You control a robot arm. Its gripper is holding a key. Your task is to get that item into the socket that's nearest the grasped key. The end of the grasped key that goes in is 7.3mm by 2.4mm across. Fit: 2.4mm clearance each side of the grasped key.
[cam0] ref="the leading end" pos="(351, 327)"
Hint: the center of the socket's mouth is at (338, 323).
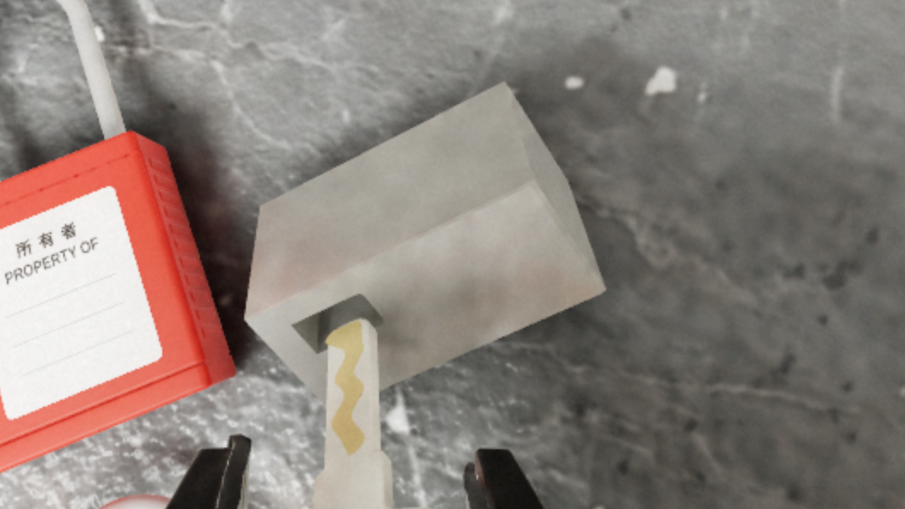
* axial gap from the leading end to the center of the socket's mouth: 1.3 mm
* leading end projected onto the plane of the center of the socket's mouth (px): (351, 320)
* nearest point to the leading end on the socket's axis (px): (338, 330)
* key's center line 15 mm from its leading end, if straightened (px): (351, 417)
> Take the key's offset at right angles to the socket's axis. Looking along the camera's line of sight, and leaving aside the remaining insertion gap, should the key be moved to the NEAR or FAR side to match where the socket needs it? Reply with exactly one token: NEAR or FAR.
FAR
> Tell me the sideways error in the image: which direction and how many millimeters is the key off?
Right, 1.8 mm
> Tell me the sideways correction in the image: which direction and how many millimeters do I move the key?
Left, 1.8 mm
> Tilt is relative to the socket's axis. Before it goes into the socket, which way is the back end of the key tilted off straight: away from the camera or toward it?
The back end is tilted 1.7° toward the camera.
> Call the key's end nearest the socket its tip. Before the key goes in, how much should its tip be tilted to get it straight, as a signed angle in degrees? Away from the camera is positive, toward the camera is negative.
-1.7°
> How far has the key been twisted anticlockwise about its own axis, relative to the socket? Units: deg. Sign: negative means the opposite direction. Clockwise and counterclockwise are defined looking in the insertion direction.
-1.0
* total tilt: 1.7°
